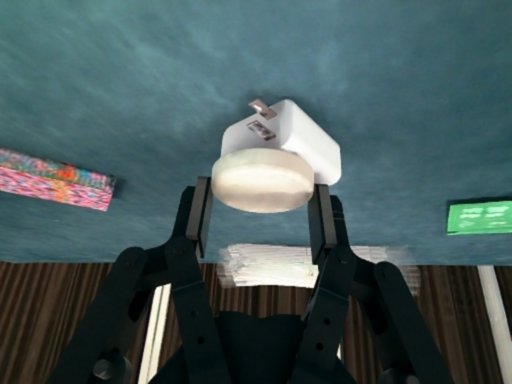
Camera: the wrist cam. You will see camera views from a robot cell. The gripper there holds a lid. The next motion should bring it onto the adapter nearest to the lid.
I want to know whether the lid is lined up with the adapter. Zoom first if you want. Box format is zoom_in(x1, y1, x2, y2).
zoom_in(120, 20, 390, 290)
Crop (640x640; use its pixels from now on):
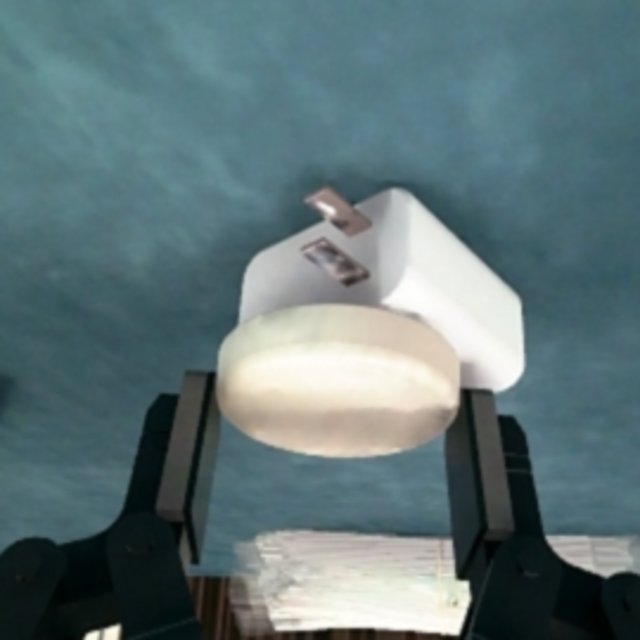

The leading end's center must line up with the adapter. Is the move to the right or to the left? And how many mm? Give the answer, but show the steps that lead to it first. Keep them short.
Leading end at (338, 368), adapter at (381, 373)
Gap along the axis ≈ 2.1 mm
Pushed straight on, it lands at (338, 360)
Its miss has a component of 43.3 px to the left
Scale that way ≈ 4.23 px/mm
Offset = 43.3 / 4.23 = 10.2 mm
Answer: Right, 10.2 mm

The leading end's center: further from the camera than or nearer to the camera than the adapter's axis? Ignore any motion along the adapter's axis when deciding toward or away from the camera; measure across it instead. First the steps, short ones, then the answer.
Leading end at (338, 368), adapter at (381, 373)
Gap along the axis ≈ 2.1 mm
Pushed straight on, it lands at (338, 360)
Its miss has a component of 11.4 px nearer to the camera
Scale that way ≈ 1.87 px/mm
Offset = 11.4 / 1.87 = 6.1 mm
Answer: Nearer

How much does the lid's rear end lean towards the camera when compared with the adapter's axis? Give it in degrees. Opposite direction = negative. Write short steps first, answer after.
If it were straight, the lid would be seen about 64° from end-on
It's seen about 62° from end-on
Its rear end leans 64 - 62 = 2° nearer to the camera, so its leading end points further from the camera
Answer: 2
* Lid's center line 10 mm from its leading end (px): (336, 407)
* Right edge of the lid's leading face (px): (458, 372)
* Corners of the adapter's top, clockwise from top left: (240, 356), (395, 298), (516, 389), (372, 425)
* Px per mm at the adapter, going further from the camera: 1.8
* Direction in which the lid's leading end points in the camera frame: [0.05, -0.90, 0.42]
